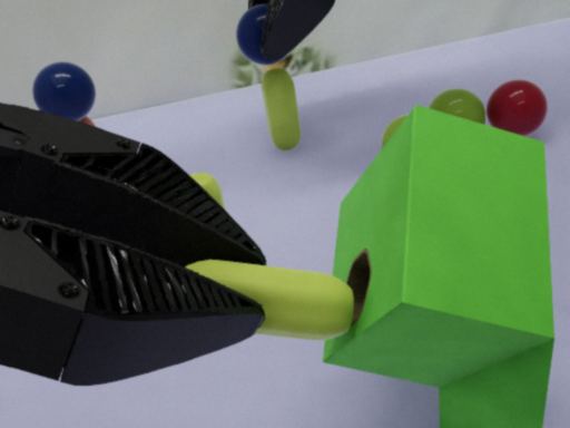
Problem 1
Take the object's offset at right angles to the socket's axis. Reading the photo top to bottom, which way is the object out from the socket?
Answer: Toward the bottom

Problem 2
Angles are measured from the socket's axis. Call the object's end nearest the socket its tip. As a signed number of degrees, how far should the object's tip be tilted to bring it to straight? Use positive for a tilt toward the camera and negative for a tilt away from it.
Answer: -4.7°

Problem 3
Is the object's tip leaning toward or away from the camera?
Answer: It's leaning toward the camera.

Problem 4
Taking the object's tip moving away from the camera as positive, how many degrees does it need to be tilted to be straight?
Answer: 4.7°

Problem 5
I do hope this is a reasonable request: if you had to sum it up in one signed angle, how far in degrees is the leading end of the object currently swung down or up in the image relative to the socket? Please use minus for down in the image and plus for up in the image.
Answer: +6.2°

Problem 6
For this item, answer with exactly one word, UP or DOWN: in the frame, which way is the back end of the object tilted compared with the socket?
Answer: DOWN

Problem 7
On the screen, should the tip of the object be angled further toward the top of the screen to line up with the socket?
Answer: No

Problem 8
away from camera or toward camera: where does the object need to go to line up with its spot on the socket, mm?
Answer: away from camera, 3.6 mm

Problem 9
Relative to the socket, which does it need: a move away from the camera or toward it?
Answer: away
